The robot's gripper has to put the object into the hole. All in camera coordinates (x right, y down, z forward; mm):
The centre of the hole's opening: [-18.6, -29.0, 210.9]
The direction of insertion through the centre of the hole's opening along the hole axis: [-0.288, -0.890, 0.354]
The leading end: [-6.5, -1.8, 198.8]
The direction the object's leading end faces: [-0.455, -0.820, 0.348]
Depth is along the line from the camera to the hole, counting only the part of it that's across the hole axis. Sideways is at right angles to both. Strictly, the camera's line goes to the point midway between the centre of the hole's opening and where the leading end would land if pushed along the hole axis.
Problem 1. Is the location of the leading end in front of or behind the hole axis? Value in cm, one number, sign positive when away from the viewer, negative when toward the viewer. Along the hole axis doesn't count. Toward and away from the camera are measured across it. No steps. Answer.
-0.10
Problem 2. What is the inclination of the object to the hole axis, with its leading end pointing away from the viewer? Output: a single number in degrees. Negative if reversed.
0
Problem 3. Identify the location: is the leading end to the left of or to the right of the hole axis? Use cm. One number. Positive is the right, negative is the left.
0.31
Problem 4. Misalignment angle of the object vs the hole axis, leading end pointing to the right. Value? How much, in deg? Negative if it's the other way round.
-10
